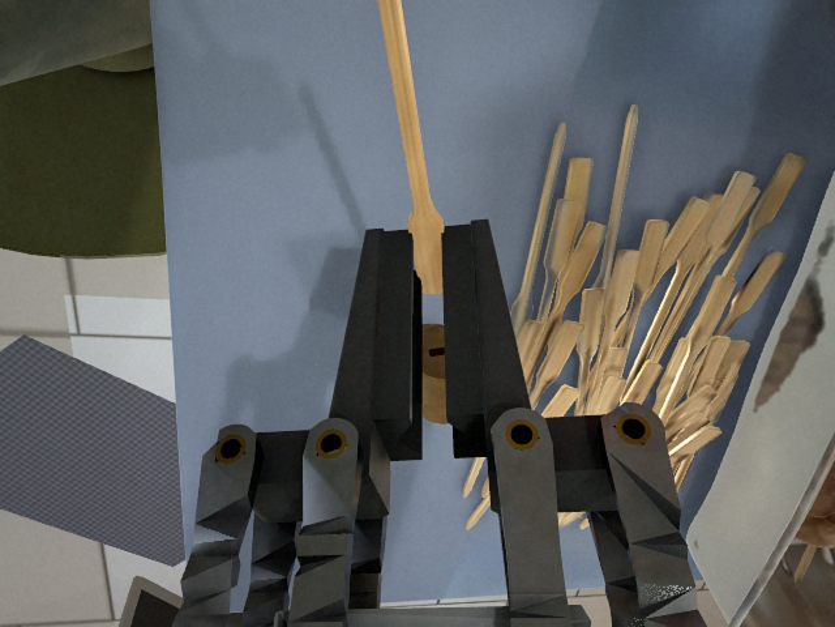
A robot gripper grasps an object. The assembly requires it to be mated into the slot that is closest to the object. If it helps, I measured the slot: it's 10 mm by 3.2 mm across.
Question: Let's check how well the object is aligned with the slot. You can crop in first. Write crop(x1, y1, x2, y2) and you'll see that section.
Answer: crop(370, 210, 560, 400)
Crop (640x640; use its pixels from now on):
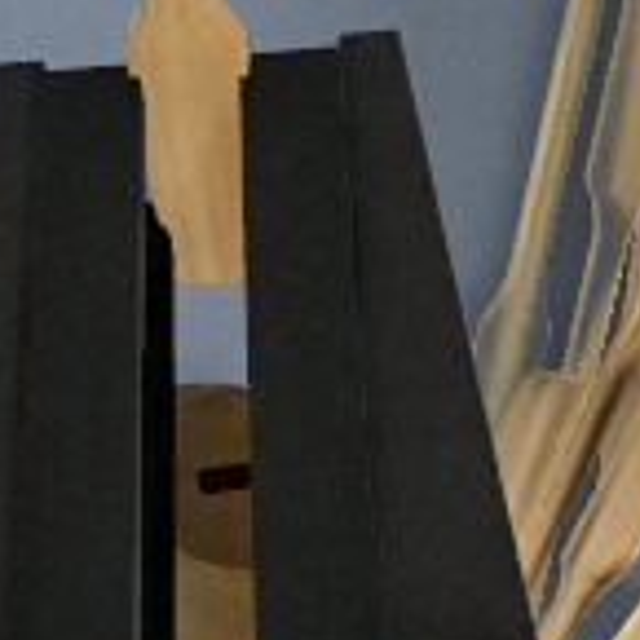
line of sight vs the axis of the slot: 37 degrees

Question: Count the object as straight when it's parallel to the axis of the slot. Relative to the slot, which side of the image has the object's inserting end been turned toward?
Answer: Right

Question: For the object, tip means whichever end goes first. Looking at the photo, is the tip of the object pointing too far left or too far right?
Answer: It's pointing too far right.
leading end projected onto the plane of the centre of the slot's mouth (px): (222, 477)

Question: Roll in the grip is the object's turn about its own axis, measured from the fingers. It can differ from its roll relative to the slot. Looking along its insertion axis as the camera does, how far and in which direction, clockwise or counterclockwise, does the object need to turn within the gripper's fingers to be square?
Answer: It needs to turn 7° counterclockwise in the fingers.

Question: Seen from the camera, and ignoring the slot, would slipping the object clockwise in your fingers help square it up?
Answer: No

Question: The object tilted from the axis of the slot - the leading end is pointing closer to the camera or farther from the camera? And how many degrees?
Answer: farther, 4 degrees

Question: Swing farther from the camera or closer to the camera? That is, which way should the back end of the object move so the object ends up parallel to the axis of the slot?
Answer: farther

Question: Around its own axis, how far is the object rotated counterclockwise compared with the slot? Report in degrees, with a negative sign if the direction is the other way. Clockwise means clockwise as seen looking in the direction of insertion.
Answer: -17
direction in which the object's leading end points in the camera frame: [0.13, 0.59, 0.80]
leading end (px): (222, 272)
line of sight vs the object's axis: 39 degrees
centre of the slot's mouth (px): (247, 475)
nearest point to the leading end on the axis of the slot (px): (251, 270)
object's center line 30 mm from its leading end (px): (182, 18)
